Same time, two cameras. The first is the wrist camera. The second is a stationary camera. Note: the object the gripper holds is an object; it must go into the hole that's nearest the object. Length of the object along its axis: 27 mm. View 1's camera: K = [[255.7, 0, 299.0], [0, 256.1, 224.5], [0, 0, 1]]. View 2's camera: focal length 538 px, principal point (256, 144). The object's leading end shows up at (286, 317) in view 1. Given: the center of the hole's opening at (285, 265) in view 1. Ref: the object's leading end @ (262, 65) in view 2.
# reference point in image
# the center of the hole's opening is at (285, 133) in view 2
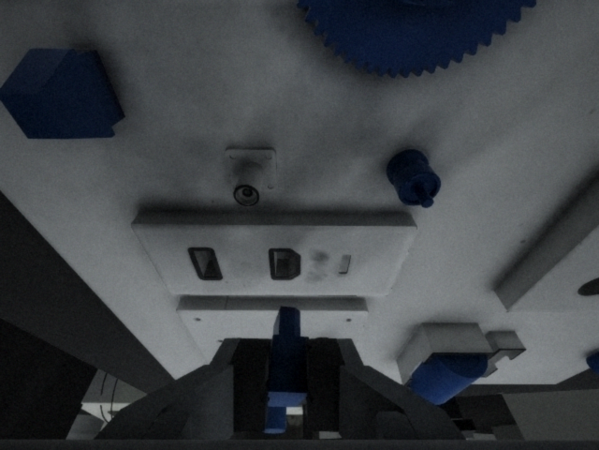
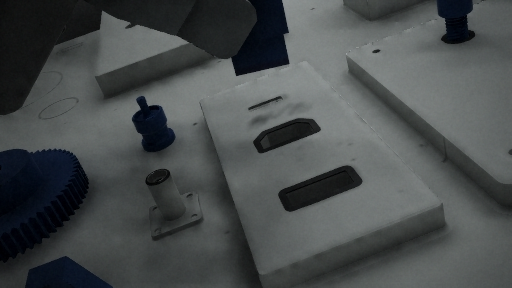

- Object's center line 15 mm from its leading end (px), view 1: (285, 359)
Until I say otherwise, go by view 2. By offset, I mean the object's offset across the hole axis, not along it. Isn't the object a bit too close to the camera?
No
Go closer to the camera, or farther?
Closer.
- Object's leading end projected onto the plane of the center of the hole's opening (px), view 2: (282, 131)
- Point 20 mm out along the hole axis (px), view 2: (269, 83)
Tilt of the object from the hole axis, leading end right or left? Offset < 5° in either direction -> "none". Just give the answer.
none
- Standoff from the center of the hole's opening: 26 mm
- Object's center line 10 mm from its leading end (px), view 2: (255, 37)
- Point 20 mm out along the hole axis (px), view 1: (283, 303)
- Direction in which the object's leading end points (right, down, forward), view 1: [0.00, -0.71, 0.70]
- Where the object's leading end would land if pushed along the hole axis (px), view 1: (288, 264)
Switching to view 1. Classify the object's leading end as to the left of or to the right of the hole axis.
Right
